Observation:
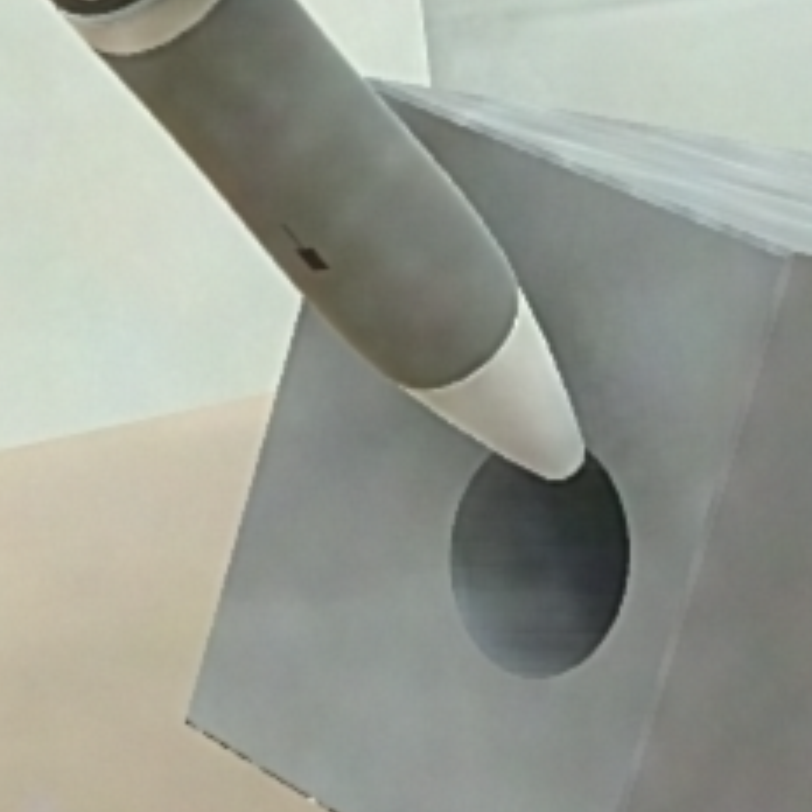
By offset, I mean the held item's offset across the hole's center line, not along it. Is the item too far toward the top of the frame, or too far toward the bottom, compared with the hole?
Too far toward the top

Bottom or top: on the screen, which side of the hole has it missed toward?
top

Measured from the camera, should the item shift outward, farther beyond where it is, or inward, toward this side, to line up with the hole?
Outward

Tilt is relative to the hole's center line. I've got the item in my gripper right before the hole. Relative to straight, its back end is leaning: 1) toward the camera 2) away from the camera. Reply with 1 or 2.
1

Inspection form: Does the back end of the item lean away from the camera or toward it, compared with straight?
The back end leans 10° toward the camera.

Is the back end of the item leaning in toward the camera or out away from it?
toward

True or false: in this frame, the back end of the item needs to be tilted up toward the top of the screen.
False

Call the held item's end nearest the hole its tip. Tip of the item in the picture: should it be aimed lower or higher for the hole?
higher
